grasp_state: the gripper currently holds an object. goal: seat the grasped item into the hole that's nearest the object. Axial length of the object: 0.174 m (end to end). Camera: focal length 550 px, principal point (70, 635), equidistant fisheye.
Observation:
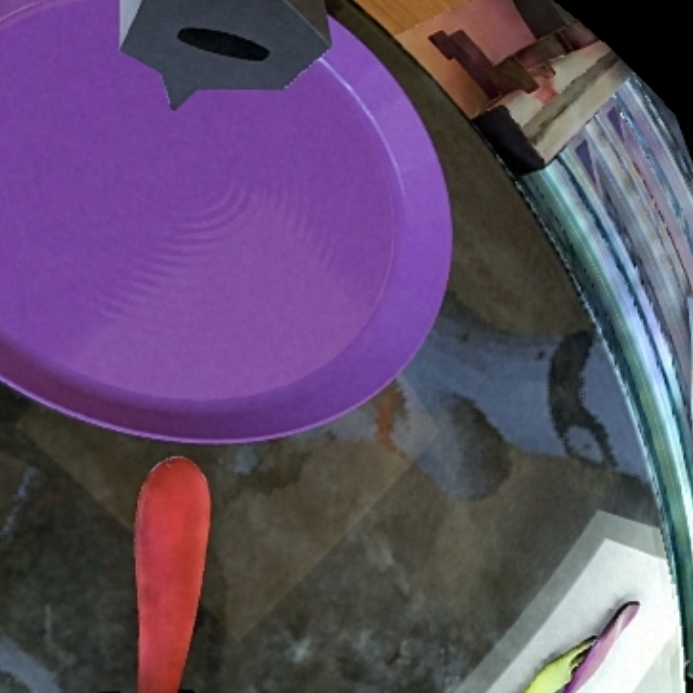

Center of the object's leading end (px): (179, 456)
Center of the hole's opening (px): (224, 44)
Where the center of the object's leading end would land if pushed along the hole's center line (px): (185, 41)
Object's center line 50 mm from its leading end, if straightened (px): (162, 654)
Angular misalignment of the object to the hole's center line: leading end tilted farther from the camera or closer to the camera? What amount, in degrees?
Closer, 10.7°
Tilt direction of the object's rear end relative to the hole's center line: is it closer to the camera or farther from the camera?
Farther
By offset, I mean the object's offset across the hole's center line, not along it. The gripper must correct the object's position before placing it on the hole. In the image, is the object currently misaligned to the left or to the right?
To the left
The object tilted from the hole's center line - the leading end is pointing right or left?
Right
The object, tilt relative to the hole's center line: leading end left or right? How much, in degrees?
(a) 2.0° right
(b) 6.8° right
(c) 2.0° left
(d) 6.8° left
a
